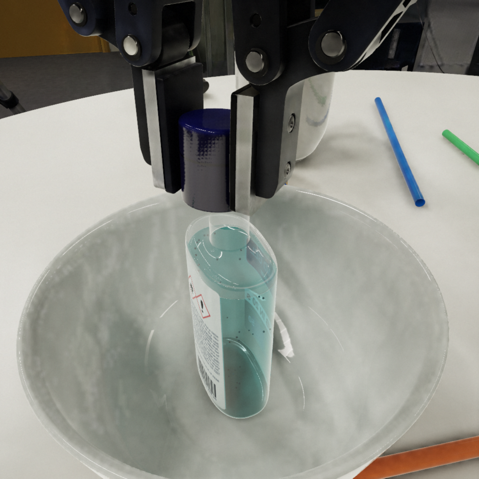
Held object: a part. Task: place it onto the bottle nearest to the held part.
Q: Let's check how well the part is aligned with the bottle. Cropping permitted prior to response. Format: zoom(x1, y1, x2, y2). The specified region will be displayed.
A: zoom(110, 70, 370, 330)
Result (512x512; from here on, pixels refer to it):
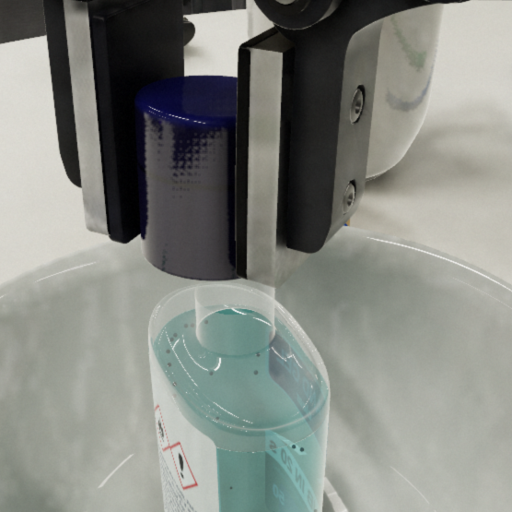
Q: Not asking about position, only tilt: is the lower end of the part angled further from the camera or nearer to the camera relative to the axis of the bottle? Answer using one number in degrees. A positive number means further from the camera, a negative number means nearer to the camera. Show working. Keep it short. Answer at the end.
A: If it were straight, the part would be seen about 59° from end-on
It's seen about 64° from end-on
Its rear end leans 64 - 59 = 5° further from the camera, so its lower end points nearer to the camera
Final answer: -5
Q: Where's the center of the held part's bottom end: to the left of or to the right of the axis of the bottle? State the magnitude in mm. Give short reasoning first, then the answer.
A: Lower end at (211, 249), bottle at (234, 330)
Gap along the axis ≈ 22.5 mm
Pushed straight on, it lands at (215, 352)
Its miss has a component of 19.2 px to the left
Scale that way ≈ 5.23 px/mm
Offset = 19.2 / 5.23 = 3.7 mm
Final answer: Left, 3.7 mm
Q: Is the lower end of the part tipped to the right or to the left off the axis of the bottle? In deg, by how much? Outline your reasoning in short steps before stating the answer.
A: Lower end at (211, 249)
20 mm back along its center line: (213, 135)
If it were straight, that would be at (206, 139)
The difference has a component of 6.5 px to the right
At about 6.32 px/mm, that's 6.5 / 6.32 = 1.0 mm
Its rear end leans asin(1.0 / 20) = 3° that way, so its lower end points to the left
Final answer: Left, 3 degrees
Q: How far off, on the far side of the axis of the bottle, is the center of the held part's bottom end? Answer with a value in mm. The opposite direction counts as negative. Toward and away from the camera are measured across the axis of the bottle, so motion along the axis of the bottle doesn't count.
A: -6.4
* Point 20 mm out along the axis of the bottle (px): (232, 242)
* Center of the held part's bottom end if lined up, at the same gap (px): (231, 229)
